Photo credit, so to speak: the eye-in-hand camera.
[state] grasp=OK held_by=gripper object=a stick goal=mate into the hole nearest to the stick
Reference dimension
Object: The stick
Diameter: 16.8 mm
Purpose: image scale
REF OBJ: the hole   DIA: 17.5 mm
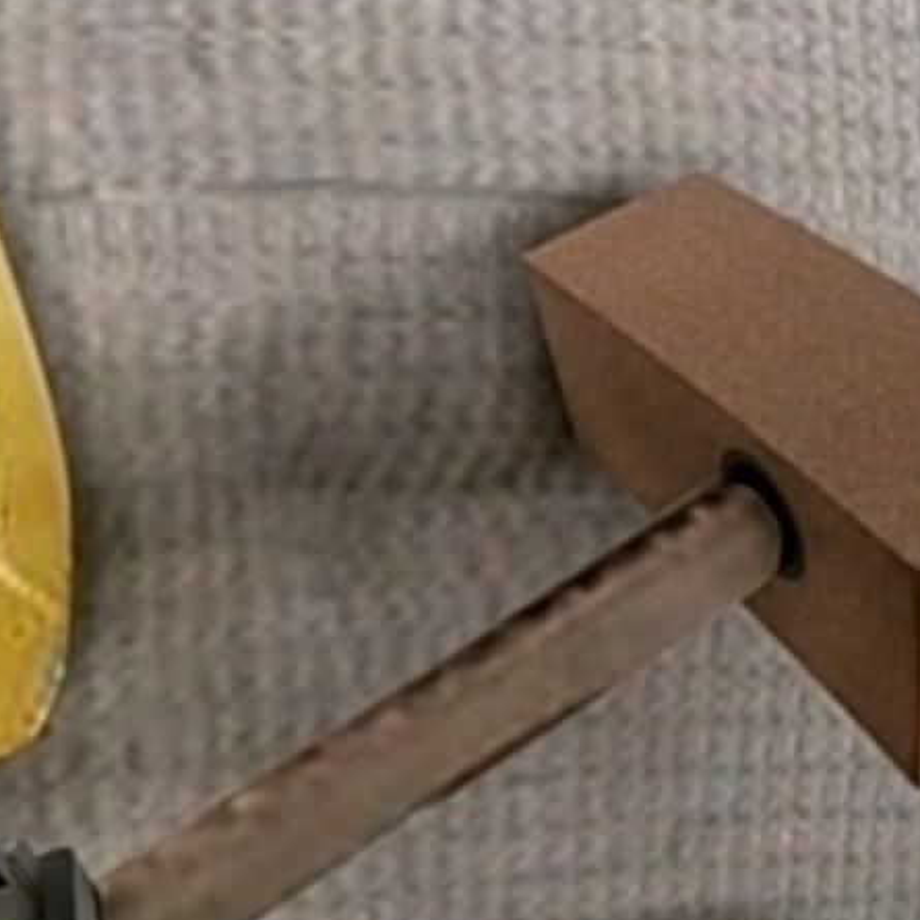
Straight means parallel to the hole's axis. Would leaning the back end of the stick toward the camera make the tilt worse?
Yes
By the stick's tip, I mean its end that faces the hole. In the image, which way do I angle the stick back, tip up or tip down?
Tip down
